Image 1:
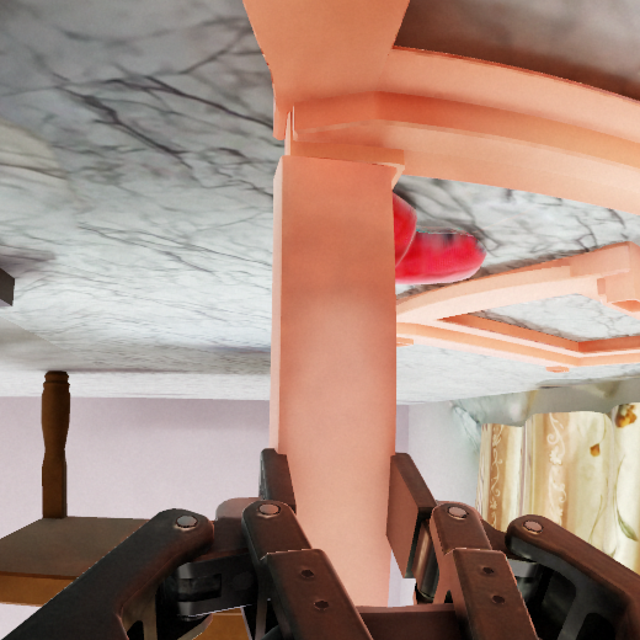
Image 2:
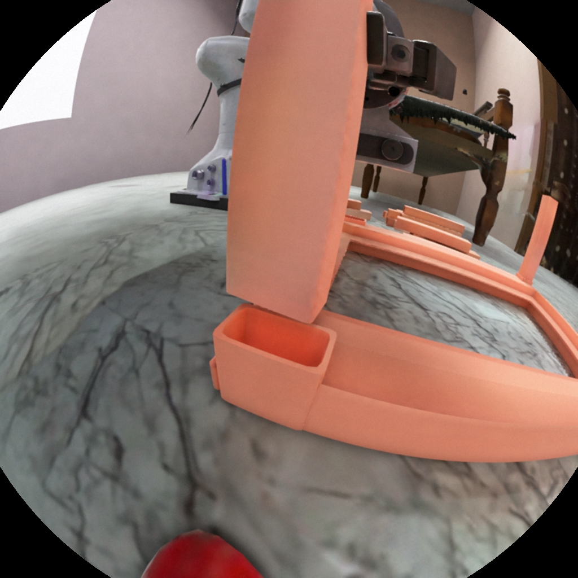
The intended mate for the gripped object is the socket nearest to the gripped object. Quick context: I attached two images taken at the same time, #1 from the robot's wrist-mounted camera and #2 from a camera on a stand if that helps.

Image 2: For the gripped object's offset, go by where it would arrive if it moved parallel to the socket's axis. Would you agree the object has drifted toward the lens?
No
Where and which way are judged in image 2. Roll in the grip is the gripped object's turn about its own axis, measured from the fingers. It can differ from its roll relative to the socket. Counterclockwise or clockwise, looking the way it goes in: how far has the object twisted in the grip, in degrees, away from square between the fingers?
clockwise, 3 degrees
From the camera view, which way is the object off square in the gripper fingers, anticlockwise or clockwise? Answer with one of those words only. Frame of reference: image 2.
clockwise
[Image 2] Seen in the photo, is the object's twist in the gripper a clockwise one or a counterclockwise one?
It's a clockwise twist.
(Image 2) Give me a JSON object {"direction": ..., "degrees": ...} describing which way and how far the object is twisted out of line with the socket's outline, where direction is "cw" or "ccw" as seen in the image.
{"direction": "cw", "degrees": 5}
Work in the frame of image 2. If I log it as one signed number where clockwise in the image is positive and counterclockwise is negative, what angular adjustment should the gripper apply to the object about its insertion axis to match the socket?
-5°
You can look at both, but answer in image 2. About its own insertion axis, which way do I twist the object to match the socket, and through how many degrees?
Counterclockwise, through 5 degrees.
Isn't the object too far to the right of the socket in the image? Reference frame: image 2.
No
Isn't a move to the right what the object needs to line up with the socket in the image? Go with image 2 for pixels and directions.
Yes
